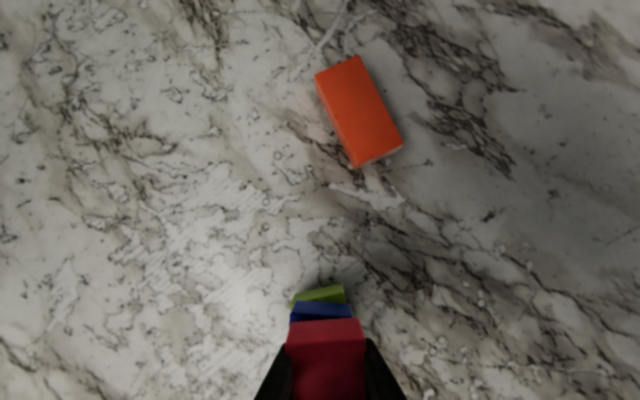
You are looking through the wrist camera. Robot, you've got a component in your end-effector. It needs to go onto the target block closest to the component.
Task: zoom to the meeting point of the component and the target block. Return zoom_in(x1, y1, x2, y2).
zoom_in(240, 250, 390, 400)
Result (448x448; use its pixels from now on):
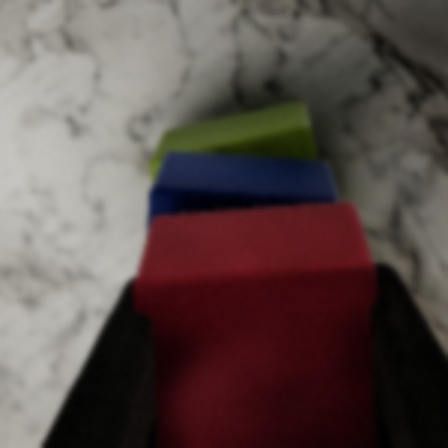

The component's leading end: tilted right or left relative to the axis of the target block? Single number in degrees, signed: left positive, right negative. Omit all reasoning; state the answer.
1

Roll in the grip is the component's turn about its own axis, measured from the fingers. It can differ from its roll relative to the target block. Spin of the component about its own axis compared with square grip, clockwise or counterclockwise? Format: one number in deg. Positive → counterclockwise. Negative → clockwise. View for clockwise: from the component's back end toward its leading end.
1

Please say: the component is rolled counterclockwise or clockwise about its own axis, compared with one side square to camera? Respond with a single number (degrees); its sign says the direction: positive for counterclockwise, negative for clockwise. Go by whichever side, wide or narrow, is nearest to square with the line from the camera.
4

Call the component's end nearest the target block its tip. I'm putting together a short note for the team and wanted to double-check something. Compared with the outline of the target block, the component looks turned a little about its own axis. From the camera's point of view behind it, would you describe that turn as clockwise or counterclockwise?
Counterclockwise

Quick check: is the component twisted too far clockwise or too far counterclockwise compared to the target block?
counterclockwise
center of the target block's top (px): (239, 295)
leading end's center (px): (261, 306)
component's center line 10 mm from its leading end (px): (262, 360)
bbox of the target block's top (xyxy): [135, 187, 343, 407]
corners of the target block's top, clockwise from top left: (147, 187), (343, 201), (335, 407), (135, 390)
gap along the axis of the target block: 3 mm
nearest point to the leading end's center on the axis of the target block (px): (239, 307)
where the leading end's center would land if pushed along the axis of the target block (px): (261, 294)
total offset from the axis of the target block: 3 mm
